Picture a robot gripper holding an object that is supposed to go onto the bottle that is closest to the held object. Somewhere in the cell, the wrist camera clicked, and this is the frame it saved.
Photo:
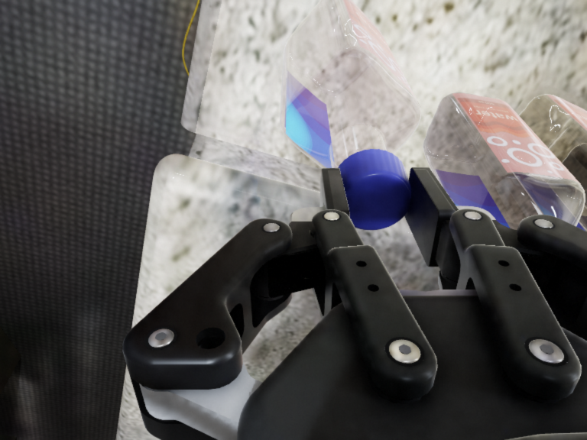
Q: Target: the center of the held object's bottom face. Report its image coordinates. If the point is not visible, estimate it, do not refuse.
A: [369, 180]
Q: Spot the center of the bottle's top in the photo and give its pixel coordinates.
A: [362, 174]
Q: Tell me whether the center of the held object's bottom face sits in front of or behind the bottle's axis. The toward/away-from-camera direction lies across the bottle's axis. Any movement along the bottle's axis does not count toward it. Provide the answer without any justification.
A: behind
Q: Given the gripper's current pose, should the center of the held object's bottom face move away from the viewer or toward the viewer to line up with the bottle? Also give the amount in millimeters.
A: toward, 2.1 mm
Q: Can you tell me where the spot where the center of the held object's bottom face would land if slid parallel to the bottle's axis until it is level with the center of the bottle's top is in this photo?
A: [368, 176]
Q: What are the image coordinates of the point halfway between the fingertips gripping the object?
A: [373, 190]
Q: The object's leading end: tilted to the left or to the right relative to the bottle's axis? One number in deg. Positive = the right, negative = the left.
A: +0.2
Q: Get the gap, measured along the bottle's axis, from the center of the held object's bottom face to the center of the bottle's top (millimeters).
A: 2.8 mm
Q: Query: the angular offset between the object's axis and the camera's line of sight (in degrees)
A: 35.8 degrees
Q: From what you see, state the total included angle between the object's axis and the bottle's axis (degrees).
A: 0.2 degrees
